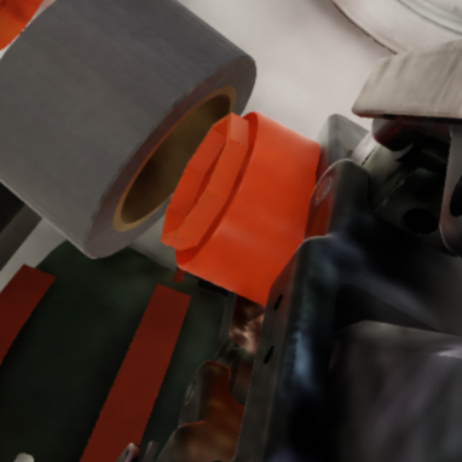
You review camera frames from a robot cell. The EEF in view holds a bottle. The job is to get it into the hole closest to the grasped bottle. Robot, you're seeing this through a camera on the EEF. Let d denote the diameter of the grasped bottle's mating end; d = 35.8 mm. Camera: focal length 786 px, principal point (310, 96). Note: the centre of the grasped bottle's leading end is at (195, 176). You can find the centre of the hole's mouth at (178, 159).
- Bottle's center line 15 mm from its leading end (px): (258, 208)
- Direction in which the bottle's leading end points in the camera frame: [-0.84, -0.47, -0.28]
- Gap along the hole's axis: 10 mm
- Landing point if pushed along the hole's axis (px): (157, 145)
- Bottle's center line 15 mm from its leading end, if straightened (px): (252, 222)
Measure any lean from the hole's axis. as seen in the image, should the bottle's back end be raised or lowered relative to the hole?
it should be lowered.
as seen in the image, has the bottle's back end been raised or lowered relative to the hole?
it's been raised.
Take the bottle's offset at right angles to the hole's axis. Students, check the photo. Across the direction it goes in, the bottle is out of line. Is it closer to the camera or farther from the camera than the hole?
Closer
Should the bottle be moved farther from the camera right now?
Yes
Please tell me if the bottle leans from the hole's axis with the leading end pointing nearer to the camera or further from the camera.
Nearer
